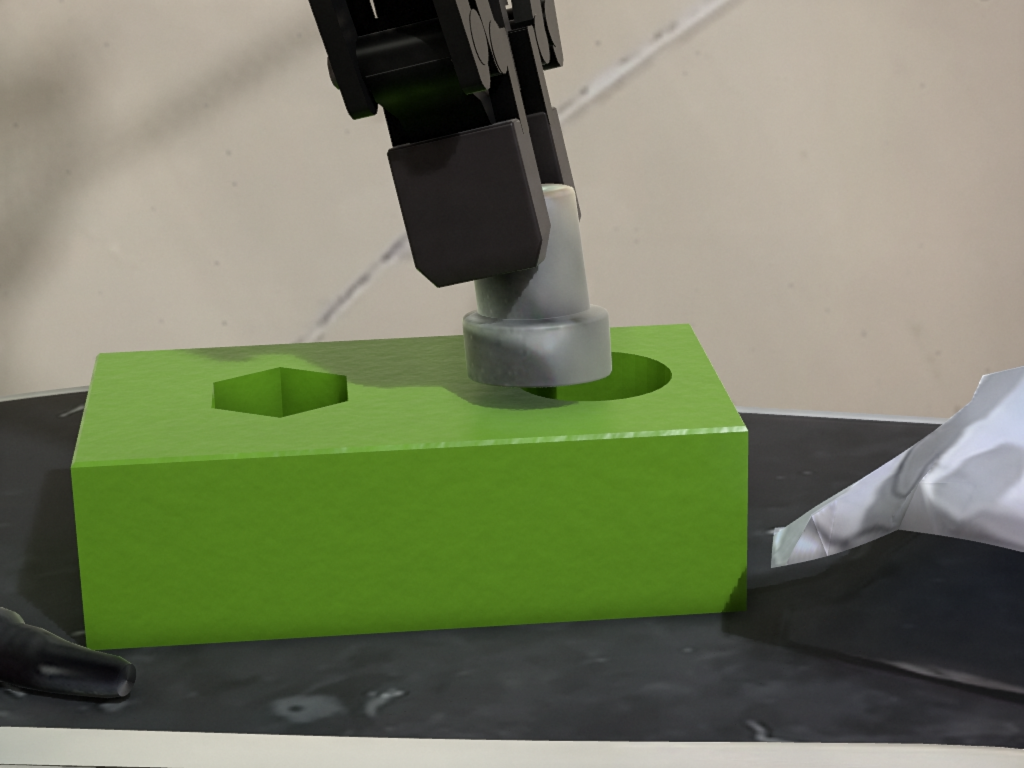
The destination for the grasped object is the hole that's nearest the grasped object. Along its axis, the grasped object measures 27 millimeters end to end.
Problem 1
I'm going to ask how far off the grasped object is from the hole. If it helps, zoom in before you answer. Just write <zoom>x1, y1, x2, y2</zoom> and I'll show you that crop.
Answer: <zoom>320, 150, 790, 620</zoom>
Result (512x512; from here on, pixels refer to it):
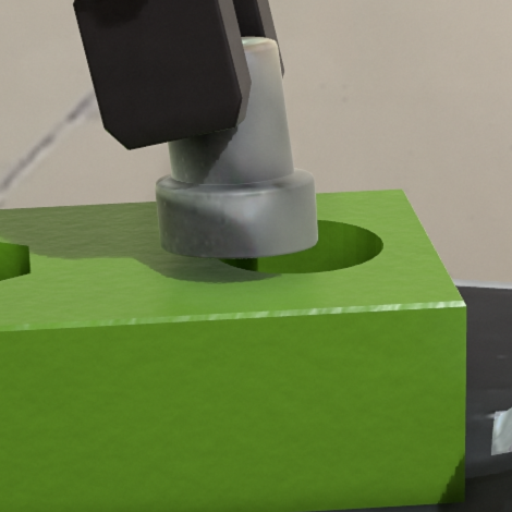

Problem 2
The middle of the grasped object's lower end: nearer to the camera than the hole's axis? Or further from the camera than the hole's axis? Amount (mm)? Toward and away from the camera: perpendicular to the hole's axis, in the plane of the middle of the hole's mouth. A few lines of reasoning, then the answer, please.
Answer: Lower end at (239, 245), hole at (296, 245)
Gap along the axis ≈ 2.8 mm
Pushed straight in, it lands at (239, 265)
Its miss has a component of 19.4 px nearer to the camera
Scale that way ≈ 2.49 px/mm
Offset = 19.4 / 2.49 = 7.8 mm
=> 7.8 mm nearer

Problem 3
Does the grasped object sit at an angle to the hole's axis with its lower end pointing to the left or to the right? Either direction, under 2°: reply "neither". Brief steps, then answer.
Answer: Lower end at (239, 245)
10 mm back along its center line: (236, 169)
If it were straight, that would be at (237, 171)
The difference has a component of 1.3 px to the left
At about 7.76 px/mm, that's 1.3 / 7.76 = 0.2 mm
Its top leans asin(0.2 / 10) = 1° that way, so its lower end points to the right
=> neither

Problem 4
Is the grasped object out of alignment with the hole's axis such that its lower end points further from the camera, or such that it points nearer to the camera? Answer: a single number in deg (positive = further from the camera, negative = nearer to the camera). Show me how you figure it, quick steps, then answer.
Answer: If it were straight, the grasped object would be seen about 71° from end-on
It's seen about 80° from end-on
Its top leans 80 - 71 = 9° further from the camera, so its lower end points nearer to the camera
=> -9

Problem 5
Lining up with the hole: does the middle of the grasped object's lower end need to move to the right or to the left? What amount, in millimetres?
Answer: 7.5 mm right

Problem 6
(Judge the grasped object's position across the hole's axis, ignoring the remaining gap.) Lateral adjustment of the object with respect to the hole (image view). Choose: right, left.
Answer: Right

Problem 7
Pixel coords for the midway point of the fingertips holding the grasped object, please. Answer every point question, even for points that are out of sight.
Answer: (206, 134)

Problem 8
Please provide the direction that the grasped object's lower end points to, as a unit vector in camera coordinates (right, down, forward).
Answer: [0.04, 0.98, 0.18]

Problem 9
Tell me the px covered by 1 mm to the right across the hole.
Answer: 7.5
